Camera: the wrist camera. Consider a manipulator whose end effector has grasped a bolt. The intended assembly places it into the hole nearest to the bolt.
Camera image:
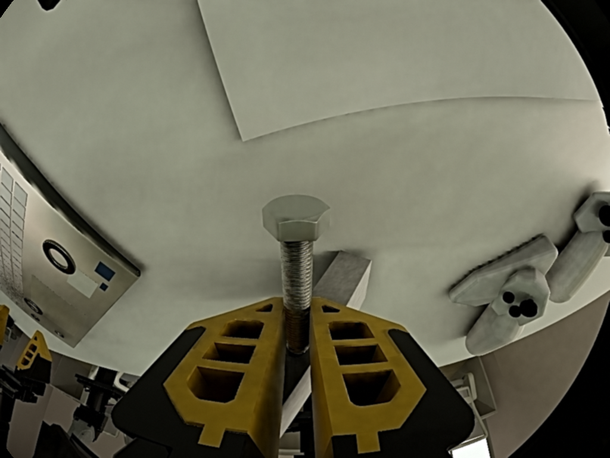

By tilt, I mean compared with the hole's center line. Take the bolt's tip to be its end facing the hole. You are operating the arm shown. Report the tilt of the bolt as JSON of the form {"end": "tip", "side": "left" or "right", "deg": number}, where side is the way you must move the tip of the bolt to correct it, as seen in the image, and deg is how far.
{"end": "tip", "side": "right", "deg": 5}
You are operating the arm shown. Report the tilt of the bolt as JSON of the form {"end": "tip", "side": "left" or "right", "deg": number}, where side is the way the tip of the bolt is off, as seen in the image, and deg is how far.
{"end": "tip", "side": "left", "deg": 5}
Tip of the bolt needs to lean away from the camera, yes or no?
Yes
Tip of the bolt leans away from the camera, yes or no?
No
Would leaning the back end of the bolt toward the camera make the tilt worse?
No
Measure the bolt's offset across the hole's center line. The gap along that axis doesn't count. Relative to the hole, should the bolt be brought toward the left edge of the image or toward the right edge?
It should be brought toward the left edge.
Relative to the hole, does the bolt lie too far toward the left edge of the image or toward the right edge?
It lies too far toward the right edge.
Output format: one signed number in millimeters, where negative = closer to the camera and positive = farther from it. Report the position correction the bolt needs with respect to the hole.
2.2
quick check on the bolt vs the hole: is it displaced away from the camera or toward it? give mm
toward the camera, 2.2 mm
